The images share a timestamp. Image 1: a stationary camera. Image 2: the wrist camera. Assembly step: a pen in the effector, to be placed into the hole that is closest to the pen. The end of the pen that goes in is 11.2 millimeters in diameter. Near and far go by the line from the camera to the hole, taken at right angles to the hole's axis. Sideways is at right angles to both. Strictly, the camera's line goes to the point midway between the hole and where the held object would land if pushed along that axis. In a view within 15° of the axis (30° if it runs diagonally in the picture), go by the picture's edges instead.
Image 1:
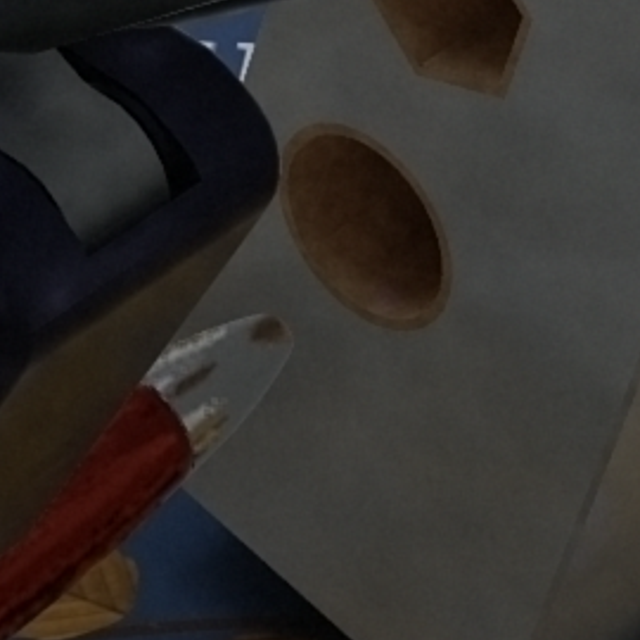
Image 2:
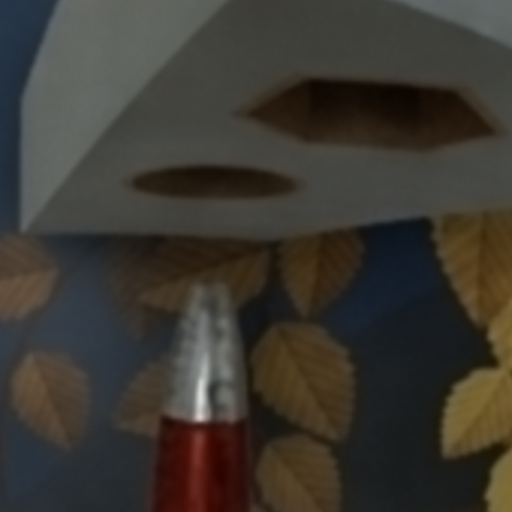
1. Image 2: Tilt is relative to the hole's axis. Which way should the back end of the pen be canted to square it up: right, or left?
It should be canted right.

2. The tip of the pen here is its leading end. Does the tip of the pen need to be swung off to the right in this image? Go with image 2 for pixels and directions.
No.

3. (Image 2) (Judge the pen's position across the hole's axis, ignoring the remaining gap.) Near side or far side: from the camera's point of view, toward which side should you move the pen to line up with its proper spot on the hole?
Near side

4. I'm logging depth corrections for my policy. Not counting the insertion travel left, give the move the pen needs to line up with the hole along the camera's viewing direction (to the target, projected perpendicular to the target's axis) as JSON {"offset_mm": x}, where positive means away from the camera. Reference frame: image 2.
{"offset_mm": -4.6}

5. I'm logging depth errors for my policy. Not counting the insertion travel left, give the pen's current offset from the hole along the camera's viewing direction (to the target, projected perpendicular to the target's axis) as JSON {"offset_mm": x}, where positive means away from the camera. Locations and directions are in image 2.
{"offset_mm": 4.6}

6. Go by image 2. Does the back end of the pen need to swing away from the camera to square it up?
No

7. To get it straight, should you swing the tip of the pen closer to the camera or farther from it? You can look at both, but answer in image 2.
farther
